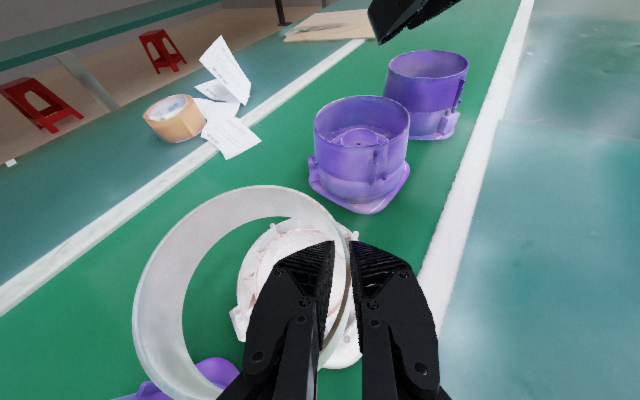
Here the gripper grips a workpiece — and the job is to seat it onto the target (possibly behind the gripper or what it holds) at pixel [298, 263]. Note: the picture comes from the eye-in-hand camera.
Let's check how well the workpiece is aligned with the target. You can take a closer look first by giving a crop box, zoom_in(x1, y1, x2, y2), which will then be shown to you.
zoom_in(100, 80, 420, 400)
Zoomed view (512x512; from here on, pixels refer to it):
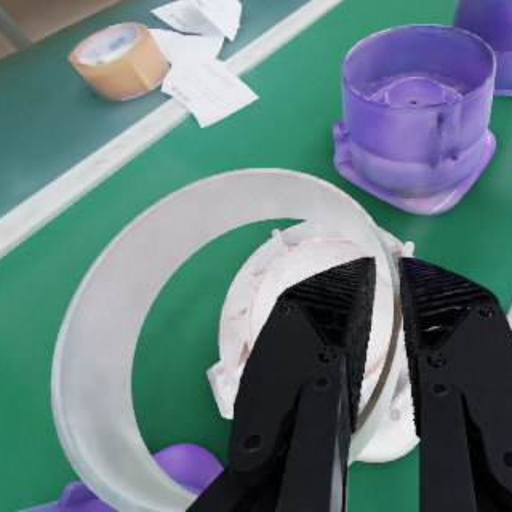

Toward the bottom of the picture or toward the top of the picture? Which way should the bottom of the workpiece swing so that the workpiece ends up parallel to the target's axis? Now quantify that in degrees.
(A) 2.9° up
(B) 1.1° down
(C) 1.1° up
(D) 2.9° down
D

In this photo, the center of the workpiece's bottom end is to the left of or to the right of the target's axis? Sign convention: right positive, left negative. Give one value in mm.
-19

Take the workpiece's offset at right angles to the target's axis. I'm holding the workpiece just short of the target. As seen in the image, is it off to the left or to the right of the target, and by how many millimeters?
To the left, 19 mm

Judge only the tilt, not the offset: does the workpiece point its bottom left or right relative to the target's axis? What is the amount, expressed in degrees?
Left, 4.6°

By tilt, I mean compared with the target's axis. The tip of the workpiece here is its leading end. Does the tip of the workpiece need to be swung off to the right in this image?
Yes.

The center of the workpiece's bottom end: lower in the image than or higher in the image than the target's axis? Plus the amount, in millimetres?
Lower, 23 mm
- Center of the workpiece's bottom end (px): (267, 329)
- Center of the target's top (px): (317, 294)
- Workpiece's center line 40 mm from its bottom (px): (241, 303)
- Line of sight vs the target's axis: 24.8°
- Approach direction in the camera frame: [0.12, 0.62, 0.78]
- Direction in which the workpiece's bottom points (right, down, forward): [0.04, 0.58, 0.81]
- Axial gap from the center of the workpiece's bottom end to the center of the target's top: 17 mm
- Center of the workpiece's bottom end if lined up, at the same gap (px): (311, 281)
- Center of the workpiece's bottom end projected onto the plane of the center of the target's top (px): (277, 339)
